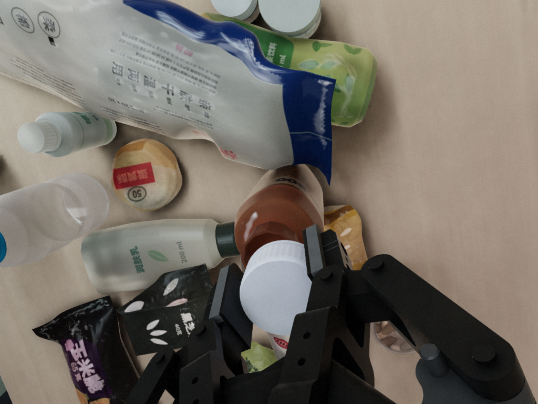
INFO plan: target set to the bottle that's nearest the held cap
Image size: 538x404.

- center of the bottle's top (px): (269, 257)
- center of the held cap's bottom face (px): (286, 275)
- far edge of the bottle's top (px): (263, 283)
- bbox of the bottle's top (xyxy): [241, 230, 298, 284]
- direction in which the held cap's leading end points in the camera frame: [0.11, -0.31, 0.94]
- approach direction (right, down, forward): [0.13, -0.25, 0.96]
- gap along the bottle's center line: 36 mm
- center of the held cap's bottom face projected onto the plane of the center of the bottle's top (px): (291, 248)

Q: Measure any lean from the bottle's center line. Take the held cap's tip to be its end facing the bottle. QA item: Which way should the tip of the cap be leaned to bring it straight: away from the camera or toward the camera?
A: The tip should be leaned 3° away from the camera.

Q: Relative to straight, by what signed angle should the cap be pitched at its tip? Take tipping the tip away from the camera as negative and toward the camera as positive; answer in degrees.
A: -3°

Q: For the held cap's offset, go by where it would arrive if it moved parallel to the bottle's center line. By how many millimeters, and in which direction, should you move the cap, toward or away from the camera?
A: 9 mm away from the camera

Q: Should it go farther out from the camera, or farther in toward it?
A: Farther out from the camera, 9 mm.
